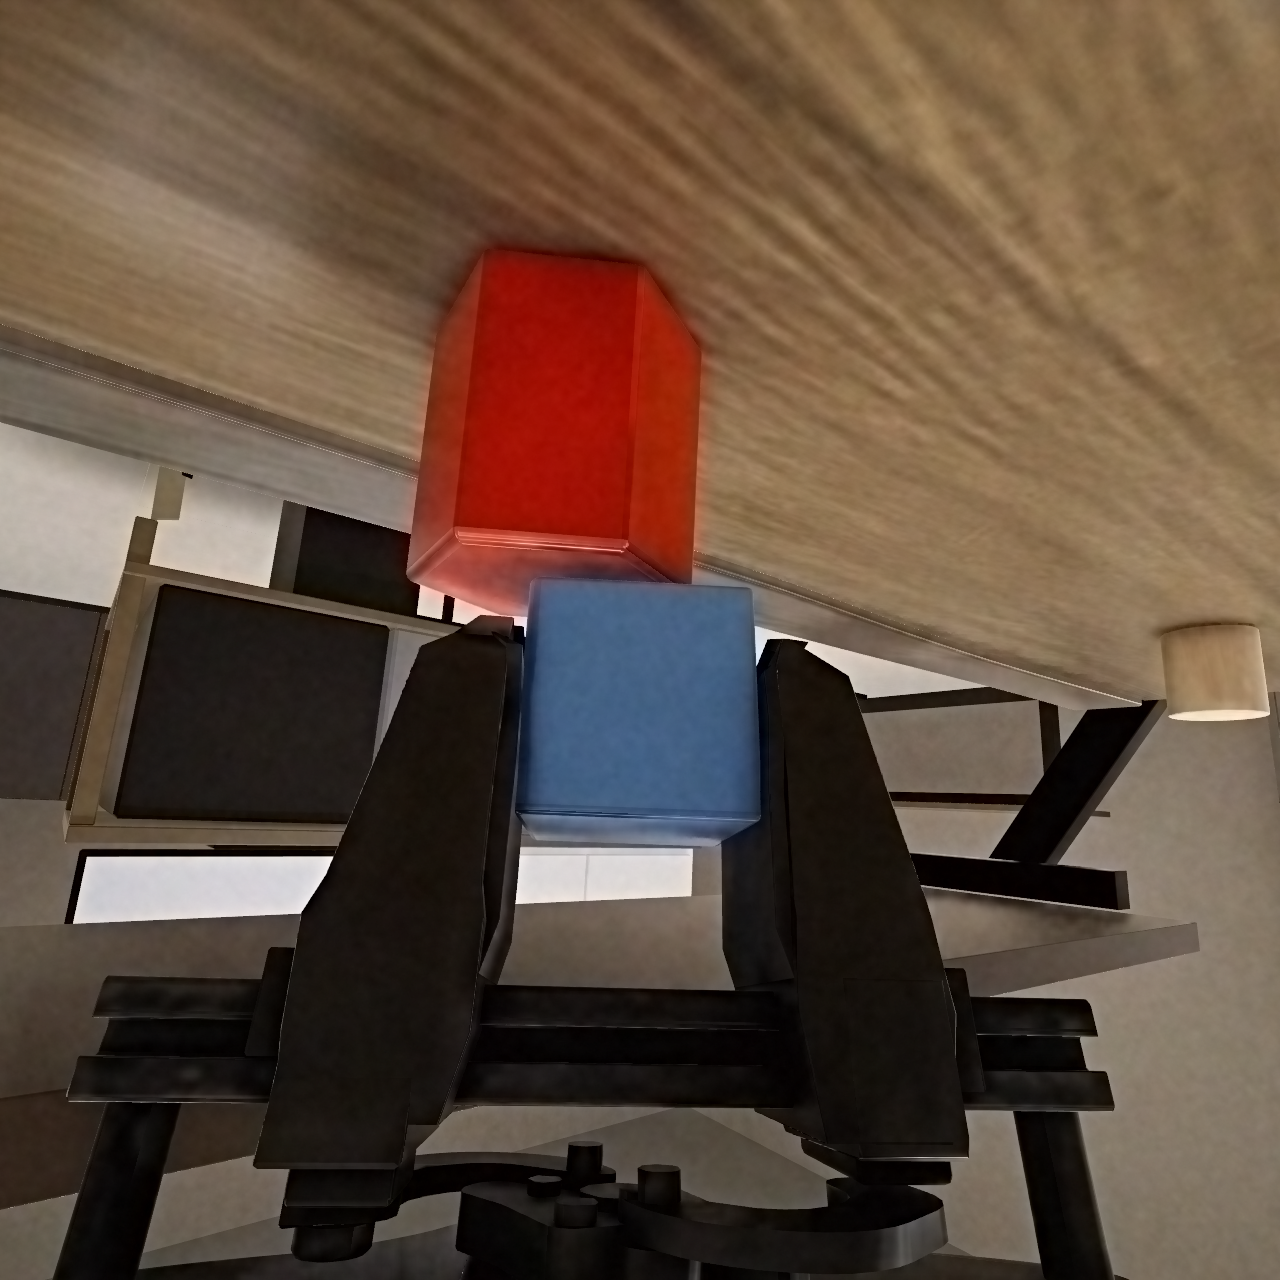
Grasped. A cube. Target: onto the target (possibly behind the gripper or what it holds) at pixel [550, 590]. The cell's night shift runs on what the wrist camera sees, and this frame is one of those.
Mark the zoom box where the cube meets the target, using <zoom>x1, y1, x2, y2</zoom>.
<zoom>330, 270, 1030, 970</zoom>
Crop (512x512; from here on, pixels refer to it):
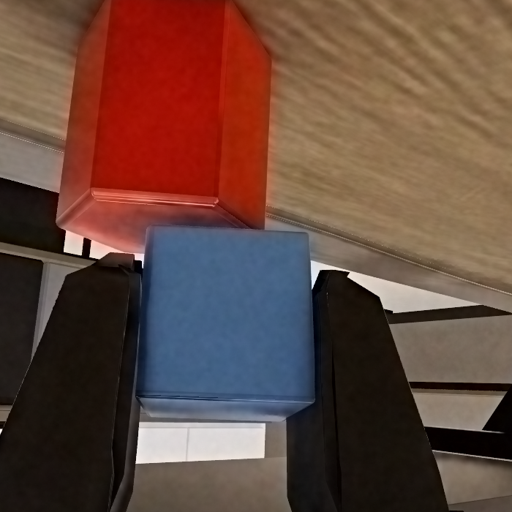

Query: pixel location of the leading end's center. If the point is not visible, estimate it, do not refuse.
(223, 259)

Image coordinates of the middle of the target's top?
(161, 234)

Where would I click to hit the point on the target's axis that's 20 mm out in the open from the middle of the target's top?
(153, 333)

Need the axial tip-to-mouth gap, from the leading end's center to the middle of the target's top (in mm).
5.2 mm

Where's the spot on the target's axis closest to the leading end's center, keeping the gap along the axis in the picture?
(159, 259)

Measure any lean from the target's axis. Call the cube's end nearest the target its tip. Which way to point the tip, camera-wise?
Toward the camera.

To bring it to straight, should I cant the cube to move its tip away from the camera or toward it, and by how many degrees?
Tip toward the camera, 8°

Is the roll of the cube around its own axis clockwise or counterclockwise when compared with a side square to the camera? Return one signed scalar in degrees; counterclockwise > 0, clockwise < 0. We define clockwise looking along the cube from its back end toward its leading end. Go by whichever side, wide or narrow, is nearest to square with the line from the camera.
-3

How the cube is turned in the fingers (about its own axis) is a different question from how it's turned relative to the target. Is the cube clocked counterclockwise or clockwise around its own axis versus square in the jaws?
Counterclockwise

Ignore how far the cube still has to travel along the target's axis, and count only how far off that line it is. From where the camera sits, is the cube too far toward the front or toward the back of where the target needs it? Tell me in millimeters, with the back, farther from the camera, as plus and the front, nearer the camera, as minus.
-3.0 mm
